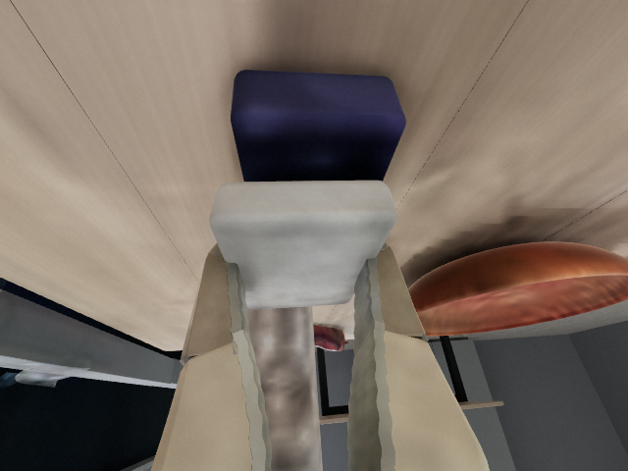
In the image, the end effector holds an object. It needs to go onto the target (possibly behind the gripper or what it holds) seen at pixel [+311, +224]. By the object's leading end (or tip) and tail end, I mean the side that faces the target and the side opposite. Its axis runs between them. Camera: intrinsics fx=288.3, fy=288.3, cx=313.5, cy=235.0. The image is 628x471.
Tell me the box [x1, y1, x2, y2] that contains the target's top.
[229, 115, 411, 274]
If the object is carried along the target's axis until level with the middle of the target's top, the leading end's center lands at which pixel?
(300, 220)
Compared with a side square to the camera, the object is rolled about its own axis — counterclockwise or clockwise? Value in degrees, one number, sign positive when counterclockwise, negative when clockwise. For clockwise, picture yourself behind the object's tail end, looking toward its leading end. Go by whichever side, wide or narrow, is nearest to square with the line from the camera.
-4
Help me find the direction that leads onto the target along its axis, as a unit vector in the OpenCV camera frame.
[-0.08, -0.87, 0.49]
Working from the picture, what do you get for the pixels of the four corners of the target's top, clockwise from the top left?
(229, 115), (411, 116), (346, 270), (264, 274)
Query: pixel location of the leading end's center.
(301, 239)
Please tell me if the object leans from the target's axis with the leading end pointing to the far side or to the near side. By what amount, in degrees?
1° to the far side
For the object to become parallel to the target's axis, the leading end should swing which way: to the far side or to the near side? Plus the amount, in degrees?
1° to the near side
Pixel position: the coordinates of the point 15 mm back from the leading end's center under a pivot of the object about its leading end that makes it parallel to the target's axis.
(303, 267)
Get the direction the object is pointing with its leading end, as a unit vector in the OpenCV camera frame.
[-0.08, -0.86, 0.50]
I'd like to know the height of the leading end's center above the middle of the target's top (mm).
11.3
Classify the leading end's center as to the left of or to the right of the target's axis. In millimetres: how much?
5.6 mm left
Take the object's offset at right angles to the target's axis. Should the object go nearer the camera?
No
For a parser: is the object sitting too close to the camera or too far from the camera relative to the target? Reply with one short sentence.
It is too close to the camera.
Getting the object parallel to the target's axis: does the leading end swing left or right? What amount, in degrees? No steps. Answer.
0°
